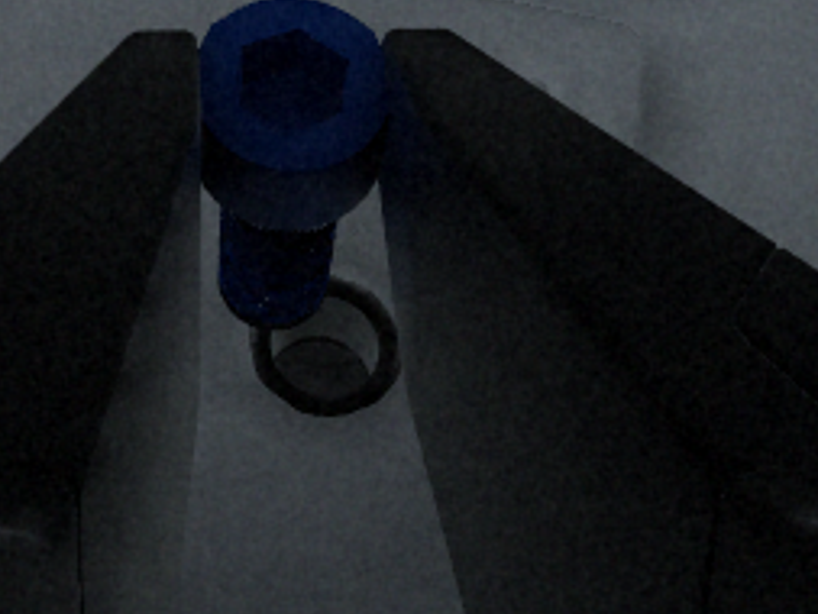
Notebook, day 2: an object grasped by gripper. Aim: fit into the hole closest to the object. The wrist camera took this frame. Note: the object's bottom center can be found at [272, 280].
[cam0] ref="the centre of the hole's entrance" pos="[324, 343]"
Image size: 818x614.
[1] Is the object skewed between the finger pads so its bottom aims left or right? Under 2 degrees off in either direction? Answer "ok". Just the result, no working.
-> ok
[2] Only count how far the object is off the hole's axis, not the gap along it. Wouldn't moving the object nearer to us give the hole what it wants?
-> No
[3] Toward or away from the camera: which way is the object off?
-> Toward the camera
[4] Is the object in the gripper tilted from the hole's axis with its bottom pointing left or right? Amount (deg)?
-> Left, 1 degree
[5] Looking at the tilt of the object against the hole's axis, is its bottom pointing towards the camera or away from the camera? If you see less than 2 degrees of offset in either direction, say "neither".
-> neither
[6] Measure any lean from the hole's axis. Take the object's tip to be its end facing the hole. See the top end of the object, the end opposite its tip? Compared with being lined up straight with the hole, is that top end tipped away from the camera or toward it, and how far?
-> Toward the camera, 2 degrees.
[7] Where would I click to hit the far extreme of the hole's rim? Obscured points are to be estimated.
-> [329, 292]
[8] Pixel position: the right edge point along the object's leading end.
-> [328, 287]
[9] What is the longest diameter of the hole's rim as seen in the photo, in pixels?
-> 110 px
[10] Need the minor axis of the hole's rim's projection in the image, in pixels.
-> 102 px
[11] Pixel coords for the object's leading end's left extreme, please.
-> [217, 273]
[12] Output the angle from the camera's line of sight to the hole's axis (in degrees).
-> 25 degrees
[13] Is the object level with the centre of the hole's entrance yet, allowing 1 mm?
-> No
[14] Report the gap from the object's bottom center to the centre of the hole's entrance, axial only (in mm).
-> 24.1 mm
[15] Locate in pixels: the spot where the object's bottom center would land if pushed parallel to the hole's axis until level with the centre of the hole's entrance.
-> [263, 415]
